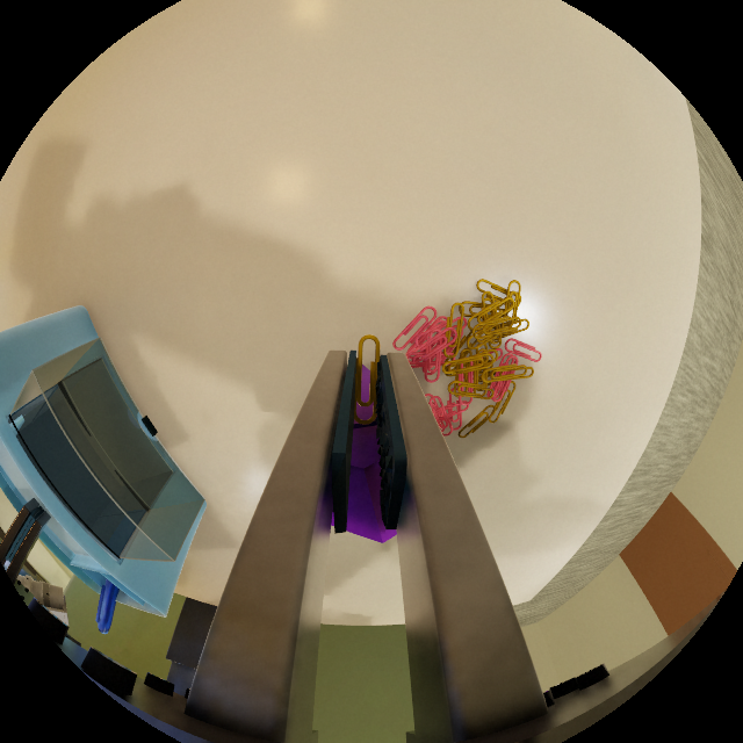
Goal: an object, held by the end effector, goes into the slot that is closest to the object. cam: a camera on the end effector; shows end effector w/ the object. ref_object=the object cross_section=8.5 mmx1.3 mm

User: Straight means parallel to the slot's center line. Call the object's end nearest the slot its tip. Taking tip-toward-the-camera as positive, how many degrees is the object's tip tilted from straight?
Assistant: 19.1 degrees

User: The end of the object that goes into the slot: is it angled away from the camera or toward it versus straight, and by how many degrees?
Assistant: Toward the camera, 19.1°

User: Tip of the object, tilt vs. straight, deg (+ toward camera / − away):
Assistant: 19.1°

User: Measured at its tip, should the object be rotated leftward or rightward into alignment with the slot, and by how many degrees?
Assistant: Rightward, 13.7°

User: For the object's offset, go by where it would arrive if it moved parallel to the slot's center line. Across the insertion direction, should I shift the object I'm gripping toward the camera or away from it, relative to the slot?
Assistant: I should shift it away from the camera.

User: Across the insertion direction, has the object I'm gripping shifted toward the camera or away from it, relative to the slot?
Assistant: It has shifted toward the camera.
